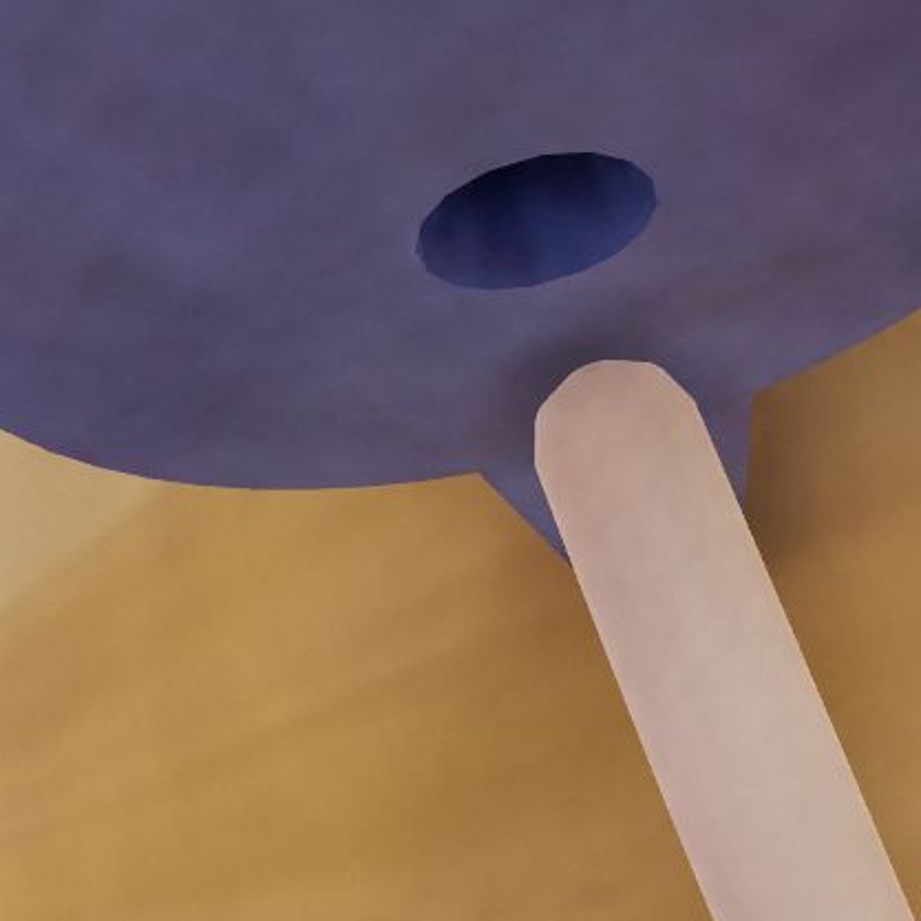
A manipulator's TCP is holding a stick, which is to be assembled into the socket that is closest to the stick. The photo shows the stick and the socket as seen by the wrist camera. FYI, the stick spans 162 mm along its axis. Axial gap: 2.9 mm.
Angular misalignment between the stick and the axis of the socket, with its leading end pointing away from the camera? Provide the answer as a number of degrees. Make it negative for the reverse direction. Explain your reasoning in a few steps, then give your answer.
If it were straight, the stick would be seen about 66° from end-on
It's seen about 67° from end-on
Its tail end leans 67 - 66 = 1° away from the camera, so its leading end points toward the camera
Answer: -1

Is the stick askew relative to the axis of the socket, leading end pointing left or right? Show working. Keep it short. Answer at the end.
Leading end at x=591, y=375
20 mm back along its center line: x=763, y=789
If it were straight, that would be at x=710, y=808
The difference has a component of 56.1 px right
At about 24.08 px/mm, that's 56.1 / 24.08 = 2.3 mm
Its tail end leans asin(2.3 / 20) = 7° that way, so its leading end points left
Answer: Left

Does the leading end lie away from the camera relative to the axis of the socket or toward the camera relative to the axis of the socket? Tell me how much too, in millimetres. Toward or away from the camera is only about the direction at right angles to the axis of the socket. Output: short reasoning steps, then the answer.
Leading end at x=591, y=375, socket at x=537, y=225
Gap along the axis ≈ 2.9 mm
Pushed straight in, it lands at x=576, y=321
Its miss has a component of 102.1 px away from the camera
Scale that way ≈ 11.11 px/mm
Offset = 102.1 / 11.11 = 9.2 mm
Answer: Away, 9.2 mm
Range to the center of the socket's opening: 5.0 cm
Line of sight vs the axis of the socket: 59 deg
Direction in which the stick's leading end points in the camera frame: [-0.39, -0.89, 0.23]
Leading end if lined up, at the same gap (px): x=553, y=286
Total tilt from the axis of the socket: 7 deg
